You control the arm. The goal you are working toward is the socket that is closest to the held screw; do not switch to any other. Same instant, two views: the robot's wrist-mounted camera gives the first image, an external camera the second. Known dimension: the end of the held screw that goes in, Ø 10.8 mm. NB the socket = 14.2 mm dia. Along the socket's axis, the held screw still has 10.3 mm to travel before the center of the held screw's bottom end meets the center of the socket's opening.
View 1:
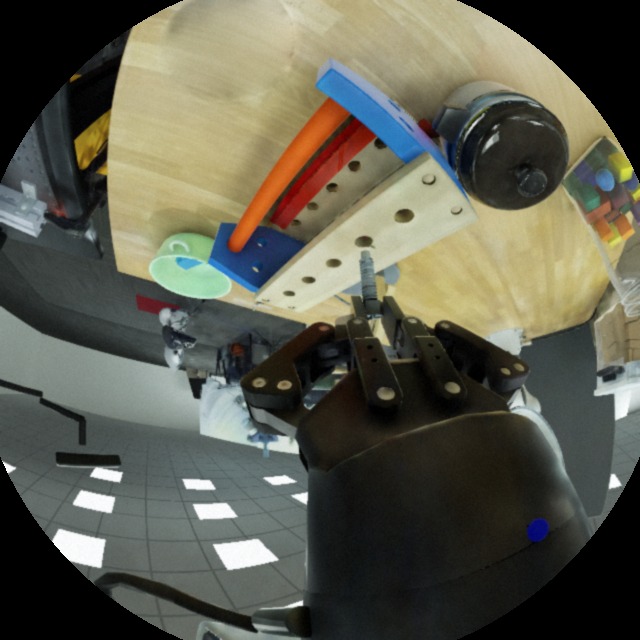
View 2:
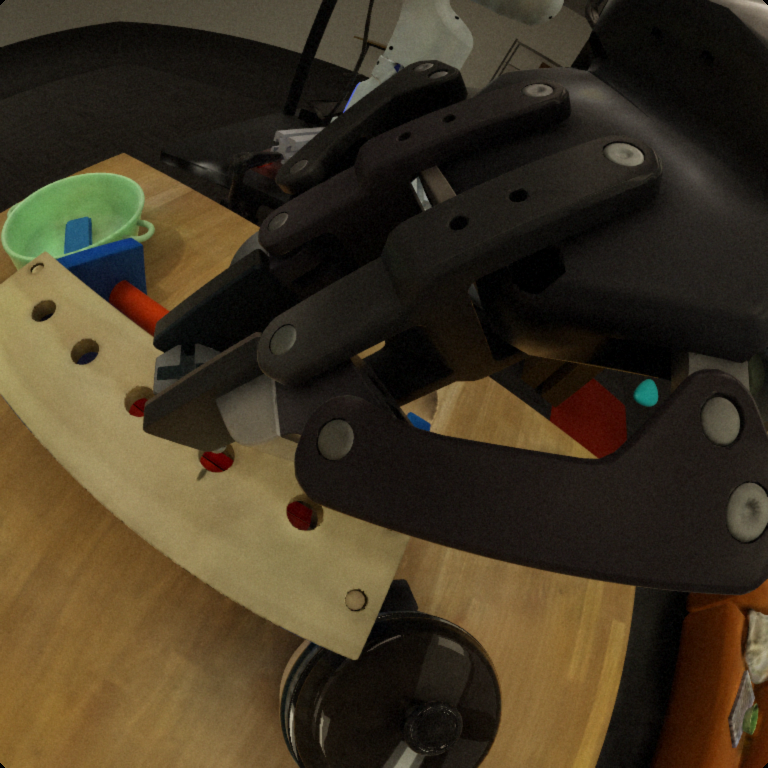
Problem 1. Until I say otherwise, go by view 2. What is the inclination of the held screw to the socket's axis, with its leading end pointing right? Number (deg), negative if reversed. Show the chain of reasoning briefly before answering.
Leading end at [217, 444]
50 mm back along its center line: [187, 373]
If it were straight, that would be at [218, 364]
The difference has a component of 30.0 px left
At about 3.92 px/mm, that's 30.0 / 3.92 = 7.7 mm
Its tail end leans asin(7.7 / 50) = 9° that way, so its leading end points right
=> 9
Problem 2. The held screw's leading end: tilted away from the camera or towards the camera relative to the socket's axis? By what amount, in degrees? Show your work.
Leading end at [217, 444]
50 mm back along its center line: [187, 373]
If it were straight, that would be at [218, 364]
The difference has a component of 9.1 px towards the camera
At about 3.36 px/mm, that's 9.1 / 3.36 = 2.7 mm
Its tail end leans asin(2.7 / 50) = 3° that way, so its leading end points away from the camera
=> Away, 3°
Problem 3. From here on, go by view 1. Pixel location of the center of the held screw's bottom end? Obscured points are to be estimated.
[365, 252]
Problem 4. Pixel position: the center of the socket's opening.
[364, 242]
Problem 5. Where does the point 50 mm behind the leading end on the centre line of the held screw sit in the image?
[371, 315]
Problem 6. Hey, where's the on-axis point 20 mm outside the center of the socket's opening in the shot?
[365, 262]
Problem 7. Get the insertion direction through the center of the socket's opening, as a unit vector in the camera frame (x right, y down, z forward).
[0.03, -0.94, 0.34]
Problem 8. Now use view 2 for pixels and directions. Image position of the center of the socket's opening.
[216, 454]
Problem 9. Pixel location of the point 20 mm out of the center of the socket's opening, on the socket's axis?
[215, 432]
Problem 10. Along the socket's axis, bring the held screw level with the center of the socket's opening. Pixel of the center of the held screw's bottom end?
[217, 455]
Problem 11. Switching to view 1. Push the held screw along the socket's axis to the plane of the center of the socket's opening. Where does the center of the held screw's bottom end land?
[364, 241]
